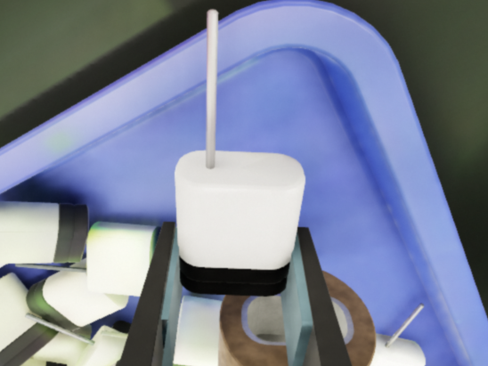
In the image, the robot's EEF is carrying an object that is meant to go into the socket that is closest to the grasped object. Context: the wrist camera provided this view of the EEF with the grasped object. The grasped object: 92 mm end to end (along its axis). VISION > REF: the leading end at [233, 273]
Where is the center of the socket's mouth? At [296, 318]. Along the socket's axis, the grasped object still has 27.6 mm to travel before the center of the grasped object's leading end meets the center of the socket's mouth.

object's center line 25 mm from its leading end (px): [236, 221]
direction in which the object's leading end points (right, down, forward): [-0.04, 0.82, 0.57]
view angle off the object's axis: 43°
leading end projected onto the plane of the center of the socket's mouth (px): [230, 320]
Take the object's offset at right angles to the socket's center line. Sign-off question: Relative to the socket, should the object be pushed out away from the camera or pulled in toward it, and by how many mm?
Out away from the camera, 6.7 mm
